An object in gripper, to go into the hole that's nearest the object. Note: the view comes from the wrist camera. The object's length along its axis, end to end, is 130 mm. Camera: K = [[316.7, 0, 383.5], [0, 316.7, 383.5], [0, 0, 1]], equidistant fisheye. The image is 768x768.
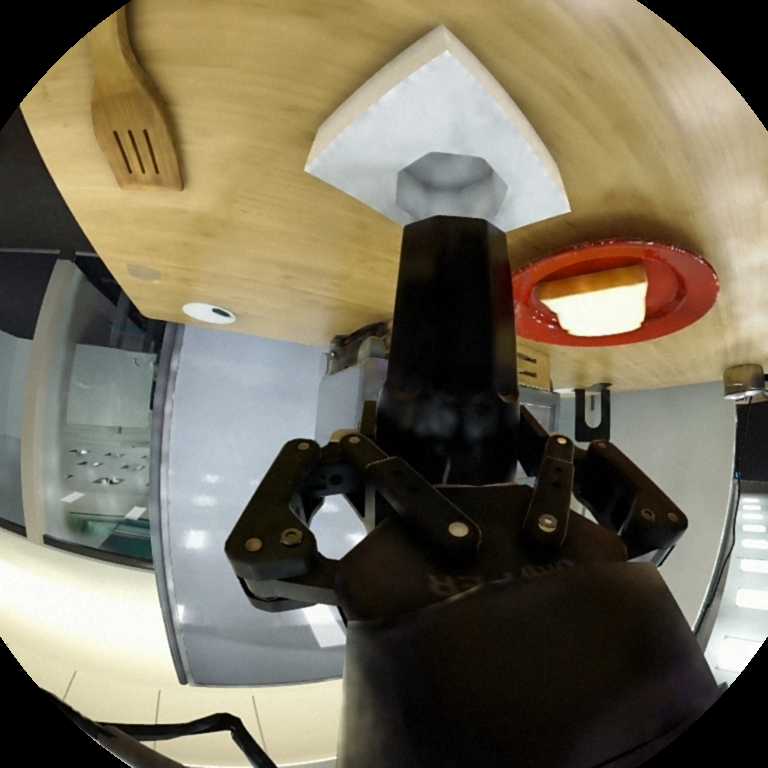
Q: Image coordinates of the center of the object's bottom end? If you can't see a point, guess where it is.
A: (453, 234)

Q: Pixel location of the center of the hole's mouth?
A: (449, 194)

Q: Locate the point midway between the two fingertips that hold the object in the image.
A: (443, 412)

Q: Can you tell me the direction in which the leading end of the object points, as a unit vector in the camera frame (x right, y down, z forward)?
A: [0.03, -0.99, -0.12]

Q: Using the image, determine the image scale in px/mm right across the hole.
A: 2.0

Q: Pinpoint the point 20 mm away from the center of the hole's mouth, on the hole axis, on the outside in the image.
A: (450, 223)

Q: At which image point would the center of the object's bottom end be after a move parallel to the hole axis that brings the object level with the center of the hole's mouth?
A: (452, 206)

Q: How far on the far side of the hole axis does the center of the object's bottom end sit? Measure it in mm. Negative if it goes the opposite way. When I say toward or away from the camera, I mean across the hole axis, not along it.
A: 9.5

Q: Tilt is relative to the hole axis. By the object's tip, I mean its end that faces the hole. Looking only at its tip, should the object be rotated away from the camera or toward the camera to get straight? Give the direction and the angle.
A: Away from the camera, 16°
